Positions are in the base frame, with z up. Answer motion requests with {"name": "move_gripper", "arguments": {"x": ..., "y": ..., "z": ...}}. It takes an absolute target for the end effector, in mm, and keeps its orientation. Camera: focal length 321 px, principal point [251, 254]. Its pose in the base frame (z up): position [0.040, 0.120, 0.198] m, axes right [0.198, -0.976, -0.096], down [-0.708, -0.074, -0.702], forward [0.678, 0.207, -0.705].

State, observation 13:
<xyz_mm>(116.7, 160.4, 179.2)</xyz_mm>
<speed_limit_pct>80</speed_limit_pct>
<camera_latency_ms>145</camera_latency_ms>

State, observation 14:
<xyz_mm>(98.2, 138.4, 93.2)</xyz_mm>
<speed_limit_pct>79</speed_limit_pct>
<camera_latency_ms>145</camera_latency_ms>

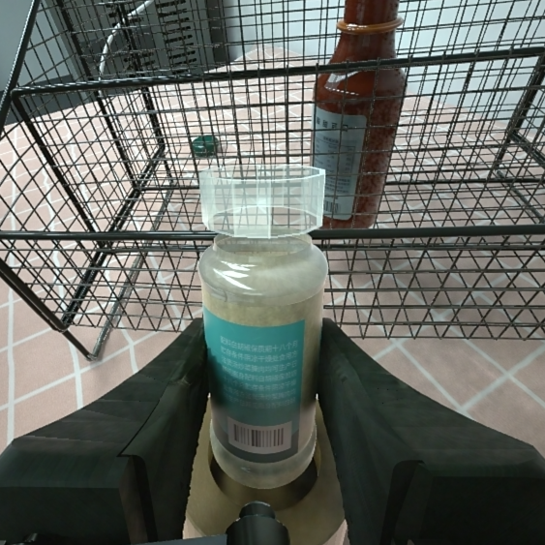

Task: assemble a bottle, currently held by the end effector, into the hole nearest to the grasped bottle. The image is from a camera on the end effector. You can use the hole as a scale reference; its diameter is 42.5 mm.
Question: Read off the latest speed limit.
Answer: 79%
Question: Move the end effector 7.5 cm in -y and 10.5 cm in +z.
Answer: {"name": "move_gripper", "arguments": {"x": 98.2, "y": 63.4, "z": 198.2}}
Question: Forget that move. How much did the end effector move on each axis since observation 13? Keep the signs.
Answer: (-18.5, -22.0, -86.0)
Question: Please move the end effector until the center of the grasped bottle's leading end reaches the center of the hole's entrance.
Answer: {"name": "move_gripper", "arguments": {"x": 96.7, "y": 138.1, "z": 87.9}}
